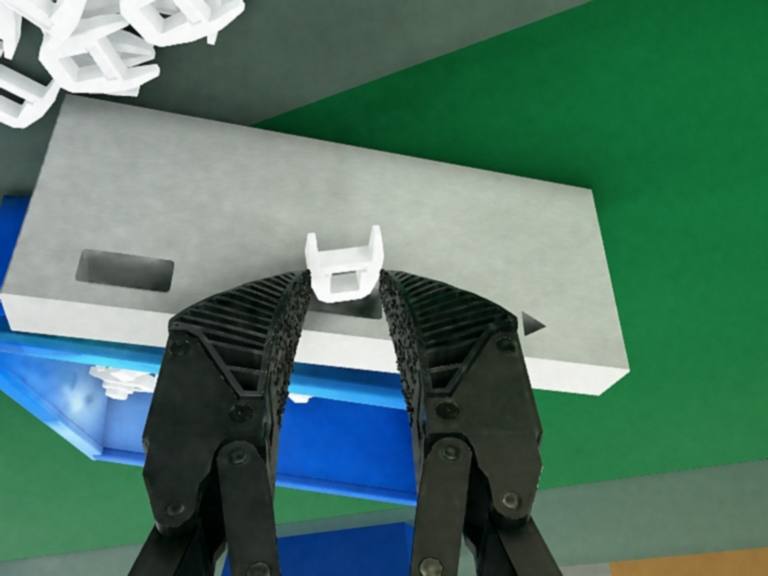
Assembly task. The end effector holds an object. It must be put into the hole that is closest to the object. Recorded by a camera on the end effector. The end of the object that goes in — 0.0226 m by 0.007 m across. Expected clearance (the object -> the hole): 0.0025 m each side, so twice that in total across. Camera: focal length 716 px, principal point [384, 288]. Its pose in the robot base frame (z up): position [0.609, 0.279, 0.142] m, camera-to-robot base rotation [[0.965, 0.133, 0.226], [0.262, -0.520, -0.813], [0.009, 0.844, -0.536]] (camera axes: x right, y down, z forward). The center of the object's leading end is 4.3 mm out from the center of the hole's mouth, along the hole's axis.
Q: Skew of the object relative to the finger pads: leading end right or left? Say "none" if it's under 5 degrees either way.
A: none
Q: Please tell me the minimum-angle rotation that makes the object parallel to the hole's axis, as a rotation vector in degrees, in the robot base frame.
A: [1, 0, -11]
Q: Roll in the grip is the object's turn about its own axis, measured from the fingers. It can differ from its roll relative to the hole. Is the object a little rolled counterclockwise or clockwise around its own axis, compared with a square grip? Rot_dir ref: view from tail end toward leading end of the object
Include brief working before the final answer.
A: Across its leading end, its midline runs from [320, 295] to [365, 289]
Square in the fingers, that would run from [320, 292] to [365, 293]
So it's rolled about 10° counterclockwise
Answer: counterclockwise
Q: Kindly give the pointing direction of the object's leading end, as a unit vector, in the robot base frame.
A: [0.19, -0.98, 0.01]
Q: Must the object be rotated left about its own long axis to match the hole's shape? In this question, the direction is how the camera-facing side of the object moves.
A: yes
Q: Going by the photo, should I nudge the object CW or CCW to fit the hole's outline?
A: Nudge it 11° CW.
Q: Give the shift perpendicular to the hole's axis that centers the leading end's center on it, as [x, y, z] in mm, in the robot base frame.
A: [0.5, 0.0, -0.3]
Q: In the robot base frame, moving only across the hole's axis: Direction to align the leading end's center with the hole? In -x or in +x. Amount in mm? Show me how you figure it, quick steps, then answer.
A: Move right ≈ 0.4 mm, along [0.95, 0.00, 0.31]
Move away from the camera ≈ 0.4 mm, along [0.31, 0.00, -0.95]
x: 0.4 × 0.95 + 0.4 × 0.31 = 0.5 mm
Answer: 0.5 mm +x
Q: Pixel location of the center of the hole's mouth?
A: [341, 299]
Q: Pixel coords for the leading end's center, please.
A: [343, 292]
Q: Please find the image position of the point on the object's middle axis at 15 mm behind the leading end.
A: [344, 266]
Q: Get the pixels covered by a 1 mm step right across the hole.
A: 3.1
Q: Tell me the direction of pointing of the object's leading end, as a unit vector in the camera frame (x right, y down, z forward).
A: [-0.07, 0.54, 0.84]
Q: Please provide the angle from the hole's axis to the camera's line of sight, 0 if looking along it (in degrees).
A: 33
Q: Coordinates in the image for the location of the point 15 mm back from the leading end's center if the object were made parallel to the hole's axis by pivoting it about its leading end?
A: [353, 267]
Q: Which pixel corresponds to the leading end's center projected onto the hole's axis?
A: [344, 292]
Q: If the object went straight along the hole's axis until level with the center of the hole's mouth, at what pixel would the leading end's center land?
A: [340, 299]
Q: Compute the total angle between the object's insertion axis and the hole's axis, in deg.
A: 11
